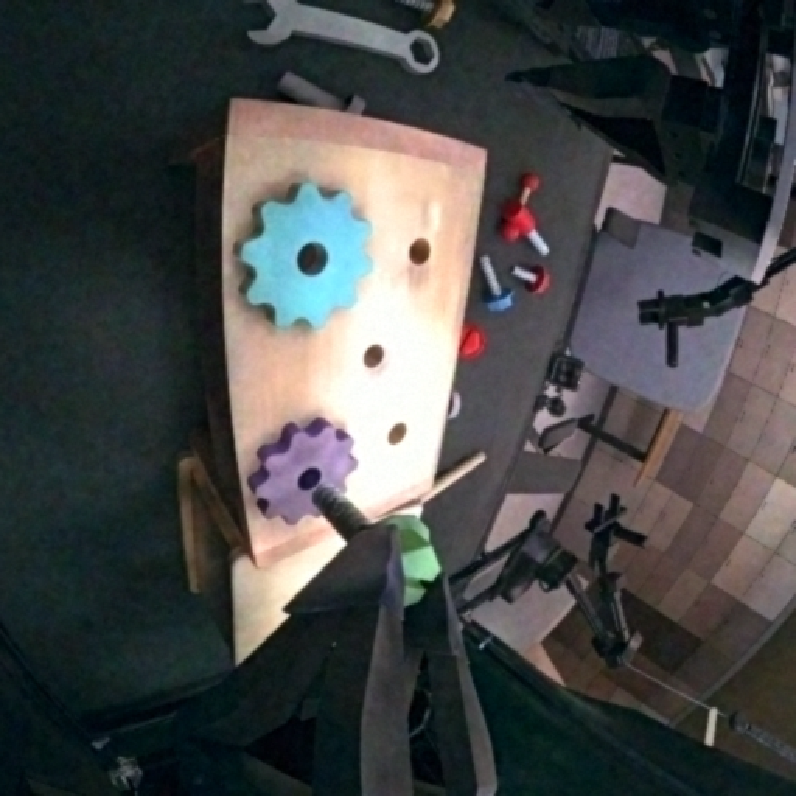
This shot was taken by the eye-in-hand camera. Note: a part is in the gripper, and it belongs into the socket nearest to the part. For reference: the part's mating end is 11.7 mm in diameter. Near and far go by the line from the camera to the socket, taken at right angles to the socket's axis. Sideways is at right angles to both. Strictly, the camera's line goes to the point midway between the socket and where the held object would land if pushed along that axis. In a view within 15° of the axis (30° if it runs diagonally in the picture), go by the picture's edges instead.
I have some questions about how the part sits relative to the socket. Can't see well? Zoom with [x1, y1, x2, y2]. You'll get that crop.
[220, 390, 390, 560]
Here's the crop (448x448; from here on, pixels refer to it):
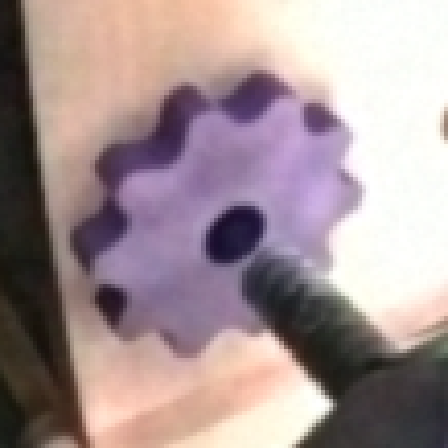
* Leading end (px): (270, 271)
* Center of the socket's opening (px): (235, 235)
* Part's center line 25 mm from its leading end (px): (350, 356)
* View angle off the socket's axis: 47 degrees
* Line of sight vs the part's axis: 39 degrees
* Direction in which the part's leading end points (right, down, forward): [-0.57, -0.29, 0.77]
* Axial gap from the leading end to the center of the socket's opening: 17 mm
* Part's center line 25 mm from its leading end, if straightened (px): (365, 371)
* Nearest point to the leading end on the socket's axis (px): (288, 292)
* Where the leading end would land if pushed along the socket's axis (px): (217, 213)
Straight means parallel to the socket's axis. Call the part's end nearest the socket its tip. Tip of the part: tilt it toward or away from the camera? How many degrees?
Toward, 11°
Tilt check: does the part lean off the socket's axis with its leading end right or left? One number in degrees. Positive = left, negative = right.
0
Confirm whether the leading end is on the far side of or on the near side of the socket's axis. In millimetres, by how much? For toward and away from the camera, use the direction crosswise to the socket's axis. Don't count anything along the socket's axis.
Near side, 7 mm
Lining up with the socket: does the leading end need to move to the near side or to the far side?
Far side
